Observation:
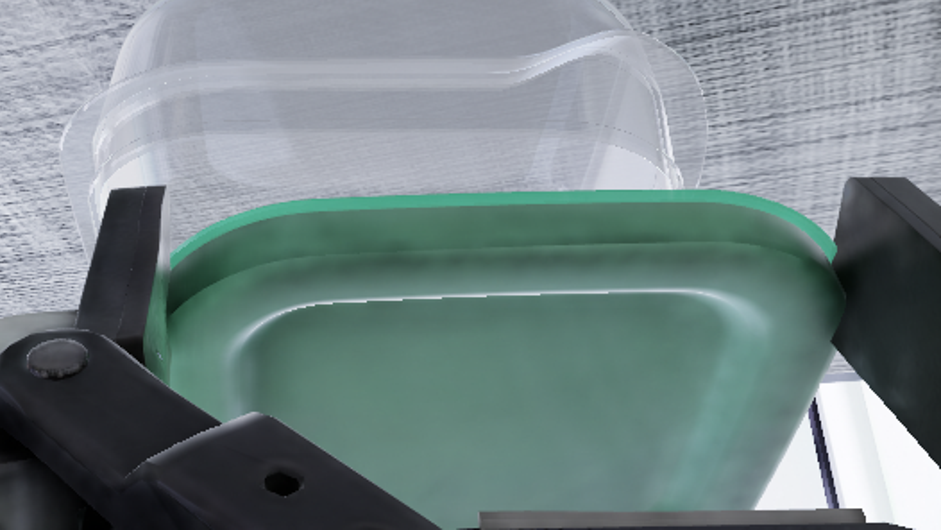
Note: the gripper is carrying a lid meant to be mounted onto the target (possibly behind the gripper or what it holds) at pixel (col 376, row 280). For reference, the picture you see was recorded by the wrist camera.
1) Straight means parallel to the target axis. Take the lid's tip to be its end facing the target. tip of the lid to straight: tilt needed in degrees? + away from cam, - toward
-11.6°
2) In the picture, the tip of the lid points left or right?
left
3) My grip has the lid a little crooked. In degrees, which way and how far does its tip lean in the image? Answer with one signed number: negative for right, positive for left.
3.5°
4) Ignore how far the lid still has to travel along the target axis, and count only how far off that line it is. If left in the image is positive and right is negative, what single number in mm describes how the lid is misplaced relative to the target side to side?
-12.9 mm
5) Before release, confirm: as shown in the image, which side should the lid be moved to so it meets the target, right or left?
Left
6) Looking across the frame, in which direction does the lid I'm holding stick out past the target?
To the right.
